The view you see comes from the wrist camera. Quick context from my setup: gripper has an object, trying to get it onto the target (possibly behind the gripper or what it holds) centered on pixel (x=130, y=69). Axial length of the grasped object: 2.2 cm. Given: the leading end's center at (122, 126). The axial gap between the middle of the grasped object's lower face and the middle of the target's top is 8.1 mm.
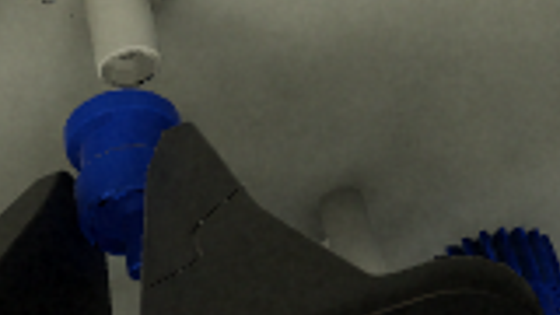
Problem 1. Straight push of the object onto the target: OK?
Not yet. Swing the object's tail end 7° away from the viewer, pivoting on its leading end. Shift the object 0.0024 m to the right. Then guide it straight on.
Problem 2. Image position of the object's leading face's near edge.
(114, 87)
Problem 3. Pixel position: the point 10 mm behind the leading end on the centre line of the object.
(131, 190)
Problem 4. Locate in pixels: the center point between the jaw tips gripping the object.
(138, 167)
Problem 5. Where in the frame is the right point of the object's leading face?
(180, 116)
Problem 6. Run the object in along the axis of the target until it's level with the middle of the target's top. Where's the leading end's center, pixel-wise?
(111, 74)
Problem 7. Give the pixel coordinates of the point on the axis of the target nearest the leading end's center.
(141, 121)
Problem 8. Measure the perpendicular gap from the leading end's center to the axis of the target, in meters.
0.0024
